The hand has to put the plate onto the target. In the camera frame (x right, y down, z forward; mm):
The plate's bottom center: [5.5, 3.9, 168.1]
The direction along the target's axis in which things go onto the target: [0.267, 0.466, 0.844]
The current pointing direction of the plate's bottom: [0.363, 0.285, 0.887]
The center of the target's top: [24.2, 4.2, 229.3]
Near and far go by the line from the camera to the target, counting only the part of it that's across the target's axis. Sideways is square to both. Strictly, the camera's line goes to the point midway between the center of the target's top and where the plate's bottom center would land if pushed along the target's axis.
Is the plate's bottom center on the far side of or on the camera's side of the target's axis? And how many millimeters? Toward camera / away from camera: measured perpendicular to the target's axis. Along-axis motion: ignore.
26 mm to the camera's side
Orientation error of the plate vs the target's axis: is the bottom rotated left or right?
Right
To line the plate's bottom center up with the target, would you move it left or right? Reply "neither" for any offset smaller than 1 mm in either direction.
Right
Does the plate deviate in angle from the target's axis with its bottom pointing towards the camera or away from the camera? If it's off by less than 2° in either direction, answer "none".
Away
